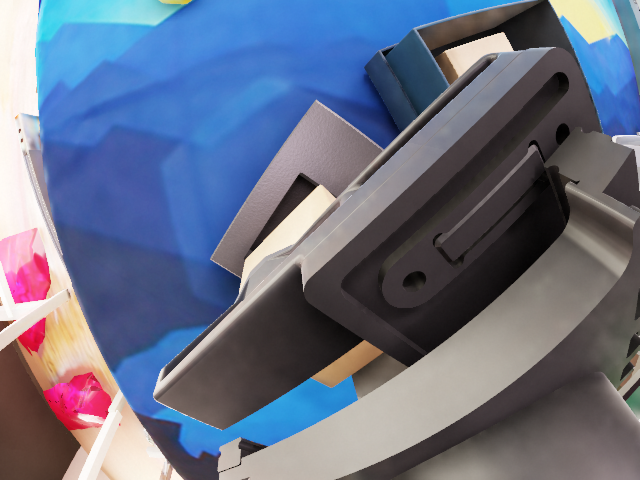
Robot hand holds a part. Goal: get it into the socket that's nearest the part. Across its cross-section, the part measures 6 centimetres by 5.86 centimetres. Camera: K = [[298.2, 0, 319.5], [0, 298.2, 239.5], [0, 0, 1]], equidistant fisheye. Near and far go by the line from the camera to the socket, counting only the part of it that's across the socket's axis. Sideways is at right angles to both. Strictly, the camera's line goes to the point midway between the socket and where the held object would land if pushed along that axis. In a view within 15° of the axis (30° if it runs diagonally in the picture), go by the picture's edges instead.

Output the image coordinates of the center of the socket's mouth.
(313, 243)
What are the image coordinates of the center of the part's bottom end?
(318, 255)
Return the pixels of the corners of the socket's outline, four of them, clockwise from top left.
(300, 171), (381, 228), (325, 308), (243, 259)
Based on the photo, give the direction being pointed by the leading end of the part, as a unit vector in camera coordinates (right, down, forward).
[-0.12, -0.43, 0.89]
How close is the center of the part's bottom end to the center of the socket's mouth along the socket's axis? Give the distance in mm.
Can't tell exactly when looking along the axis: roughly 0 to 18 mm. A look from the side would settle it.
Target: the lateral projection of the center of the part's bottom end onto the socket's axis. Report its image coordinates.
(316, 248)
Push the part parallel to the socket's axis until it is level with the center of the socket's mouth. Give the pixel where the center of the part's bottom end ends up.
(315, 250)
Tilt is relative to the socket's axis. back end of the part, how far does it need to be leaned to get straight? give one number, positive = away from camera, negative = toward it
-11°
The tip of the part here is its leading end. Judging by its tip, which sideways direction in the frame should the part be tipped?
Left
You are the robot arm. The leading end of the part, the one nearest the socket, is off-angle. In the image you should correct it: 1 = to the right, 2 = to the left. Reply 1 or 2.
2
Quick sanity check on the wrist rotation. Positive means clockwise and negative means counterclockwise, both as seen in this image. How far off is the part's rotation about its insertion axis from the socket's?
9°
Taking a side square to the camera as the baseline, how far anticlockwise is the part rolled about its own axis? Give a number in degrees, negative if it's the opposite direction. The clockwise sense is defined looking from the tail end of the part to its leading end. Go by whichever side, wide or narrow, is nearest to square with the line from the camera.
+32
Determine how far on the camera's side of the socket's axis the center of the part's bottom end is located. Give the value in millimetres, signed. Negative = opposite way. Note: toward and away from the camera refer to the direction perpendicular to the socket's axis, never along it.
-4.1
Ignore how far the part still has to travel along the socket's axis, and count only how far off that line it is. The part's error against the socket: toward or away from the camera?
Away
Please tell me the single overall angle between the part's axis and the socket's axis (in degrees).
14 degrees
